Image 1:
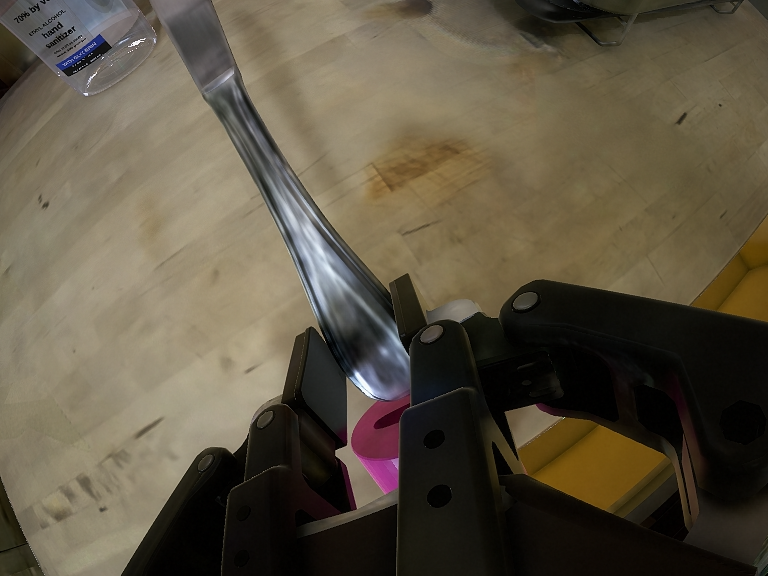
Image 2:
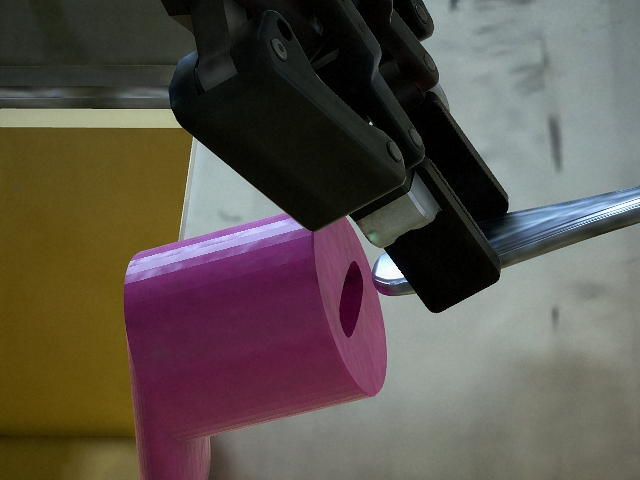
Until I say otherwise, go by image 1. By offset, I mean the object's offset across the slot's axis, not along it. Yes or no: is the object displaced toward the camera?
Yes

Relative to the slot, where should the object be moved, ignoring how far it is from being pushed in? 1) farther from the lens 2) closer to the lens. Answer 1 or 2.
1

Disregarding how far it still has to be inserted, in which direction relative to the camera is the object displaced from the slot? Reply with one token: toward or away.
toward
